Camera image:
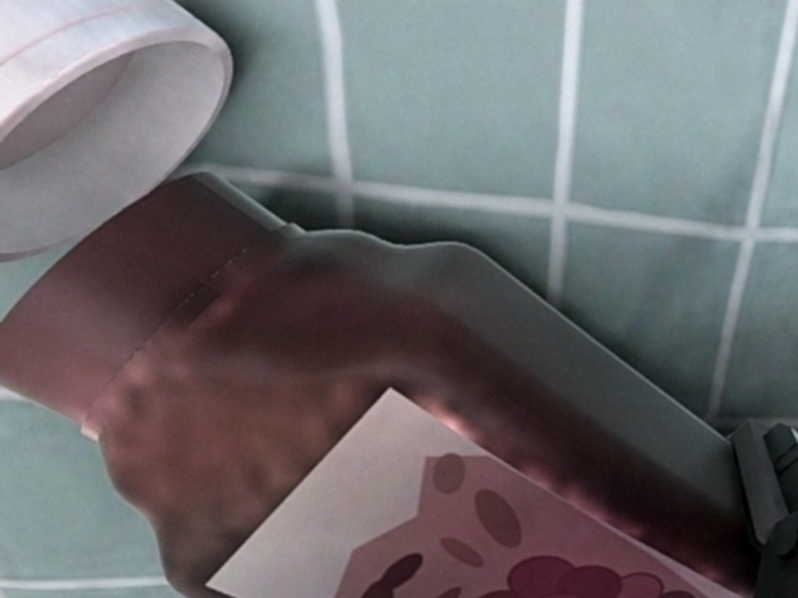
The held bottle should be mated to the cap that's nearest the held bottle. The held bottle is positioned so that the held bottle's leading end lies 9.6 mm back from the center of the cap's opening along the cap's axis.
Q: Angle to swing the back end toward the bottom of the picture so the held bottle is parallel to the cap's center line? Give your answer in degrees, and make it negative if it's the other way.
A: 0
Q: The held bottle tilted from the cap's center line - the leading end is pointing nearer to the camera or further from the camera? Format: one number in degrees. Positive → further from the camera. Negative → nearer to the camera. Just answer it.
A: -1
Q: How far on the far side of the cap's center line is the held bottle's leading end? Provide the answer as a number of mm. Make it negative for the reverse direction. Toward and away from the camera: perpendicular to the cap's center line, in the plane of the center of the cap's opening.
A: 3.1
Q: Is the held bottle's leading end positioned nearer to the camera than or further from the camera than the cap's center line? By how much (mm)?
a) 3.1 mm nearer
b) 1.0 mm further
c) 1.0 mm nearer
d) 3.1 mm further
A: d
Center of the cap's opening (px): x=113, y=146
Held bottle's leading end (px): x=117, y=269
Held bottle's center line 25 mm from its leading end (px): x=294, y=370
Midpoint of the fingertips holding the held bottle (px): x=669, y=537
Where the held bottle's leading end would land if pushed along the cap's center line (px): x=36, y=223
